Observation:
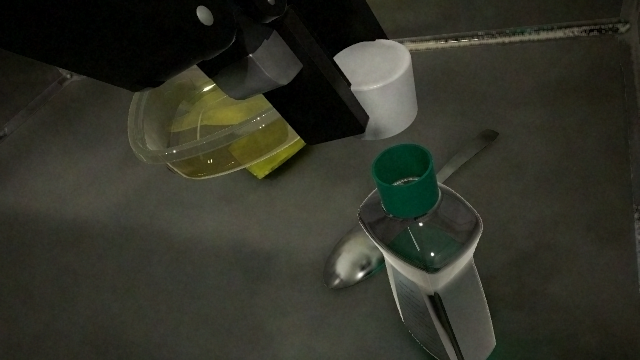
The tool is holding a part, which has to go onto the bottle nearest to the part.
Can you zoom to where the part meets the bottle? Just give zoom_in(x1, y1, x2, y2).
zoom_in(280, 0, 510, 230)
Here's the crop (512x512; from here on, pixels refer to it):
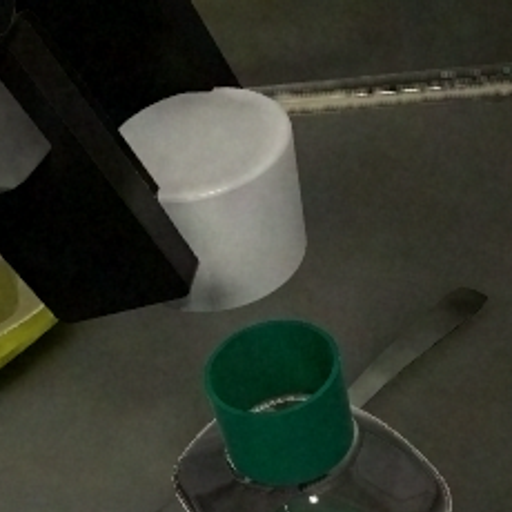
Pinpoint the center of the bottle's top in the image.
[270, 366]
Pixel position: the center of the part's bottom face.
[217, 253]
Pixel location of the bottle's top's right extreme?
[338, 347]
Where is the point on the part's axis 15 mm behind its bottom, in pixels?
[198, 159]
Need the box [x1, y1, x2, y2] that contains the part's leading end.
[132, 198, 306, 313]
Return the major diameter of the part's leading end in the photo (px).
176 px
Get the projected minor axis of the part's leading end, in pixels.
110 px
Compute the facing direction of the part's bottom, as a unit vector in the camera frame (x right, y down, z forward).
[0.25, 0.66, 0.71]
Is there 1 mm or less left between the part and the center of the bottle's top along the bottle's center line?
no
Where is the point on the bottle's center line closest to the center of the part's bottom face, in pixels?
[239, 250]
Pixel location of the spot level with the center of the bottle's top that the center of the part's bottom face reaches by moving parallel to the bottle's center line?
[251, 368]
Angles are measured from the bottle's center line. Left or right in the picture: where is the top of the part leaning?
Right
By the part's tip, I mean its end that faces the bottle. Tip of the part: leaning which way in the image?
Left
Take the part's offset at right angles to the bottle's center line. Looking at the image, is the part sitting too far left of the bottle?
Yes
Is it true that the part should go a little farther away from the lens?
No
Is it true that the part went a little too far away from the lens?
Yes
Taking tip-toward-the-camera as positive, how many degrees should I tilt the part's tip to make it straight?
2 degrees
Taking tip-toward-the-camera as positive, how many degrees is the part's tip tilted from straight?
-2 degrees
